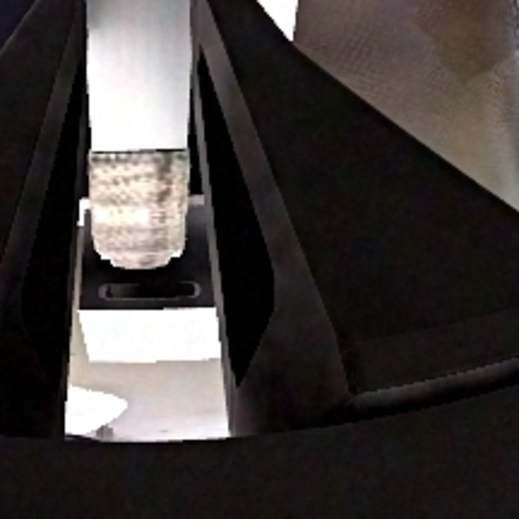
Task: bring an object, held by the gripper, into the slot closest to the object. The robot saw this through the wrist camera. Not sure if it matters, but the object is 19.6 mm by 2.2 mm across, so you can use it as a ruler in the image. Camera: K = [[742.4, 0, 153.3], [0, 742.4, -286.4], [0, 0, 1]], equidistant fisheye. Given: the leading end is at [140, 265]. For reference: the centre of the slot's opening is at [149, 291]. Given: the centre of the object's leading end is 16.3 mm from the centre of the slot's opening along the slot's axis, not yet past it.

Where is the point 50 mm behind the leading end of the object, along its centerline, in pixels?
[138, 127]
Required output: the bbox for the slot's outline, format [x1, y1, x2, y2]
[103, 283, 195, 298]
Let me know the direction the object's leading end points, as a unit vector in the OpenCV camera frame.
[-0.01, 0.96, 0.29]
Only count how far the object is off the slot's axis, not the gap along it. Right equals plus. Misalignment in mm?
-1.8 mm
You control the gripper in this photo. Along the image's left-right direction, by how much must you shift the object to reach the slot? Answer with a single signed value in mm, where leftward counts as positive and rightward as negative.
-1.8 mm
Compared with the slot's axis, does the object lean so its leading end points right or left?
Left
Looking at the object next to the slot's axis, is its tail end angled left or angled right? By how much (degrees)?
Right, 2 degrees
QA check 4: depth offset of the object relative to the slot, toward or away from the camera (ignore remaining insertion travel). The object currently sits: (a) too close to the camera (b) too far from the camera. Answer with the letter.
a
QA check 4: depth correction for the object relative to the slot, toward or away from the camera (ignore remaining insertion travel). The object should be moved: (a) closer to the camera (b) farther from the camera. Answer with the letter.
b
